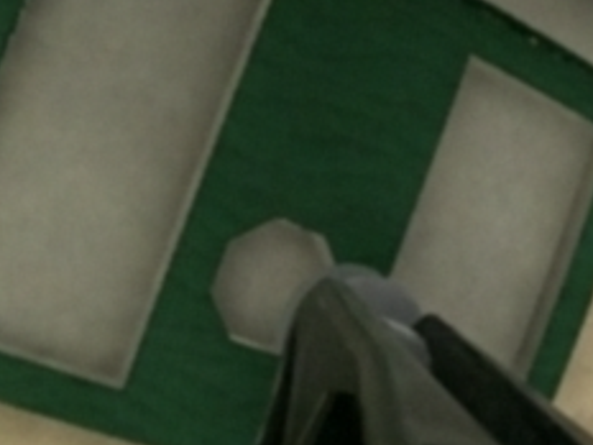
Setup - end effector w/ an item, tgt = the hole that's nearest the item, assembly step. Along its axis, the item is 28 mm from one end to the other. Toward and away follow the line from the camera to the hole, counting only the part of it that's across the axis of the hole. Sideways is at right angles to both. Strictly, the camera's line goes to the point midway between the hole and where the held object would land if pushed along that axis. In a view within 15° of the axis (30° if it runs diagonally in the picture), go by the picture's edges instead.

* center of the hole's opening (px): [279, 288]
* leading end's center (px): [341, 329]
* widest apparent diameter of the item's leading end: 134 px
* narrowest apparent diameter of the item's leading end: 121 px
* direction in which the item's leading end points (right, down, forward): [-0.20, -0.22, 0.96]
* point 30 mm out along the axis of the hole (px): [327, 313]
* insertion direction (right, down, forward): [-0.27, -0.16, 0.95]
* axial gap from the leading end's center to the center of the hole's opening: 30.8 mm
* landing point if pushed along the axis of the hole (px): [289, 300]
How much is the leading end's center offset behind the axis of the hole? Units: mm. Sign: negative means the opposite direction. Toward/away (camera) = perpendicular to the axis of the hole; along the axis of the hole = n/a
+3.7
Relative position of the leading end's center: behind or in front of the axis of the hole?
behind
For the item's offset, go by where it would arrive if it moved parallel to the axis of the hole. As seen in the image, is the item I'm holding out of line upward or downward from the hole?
downward
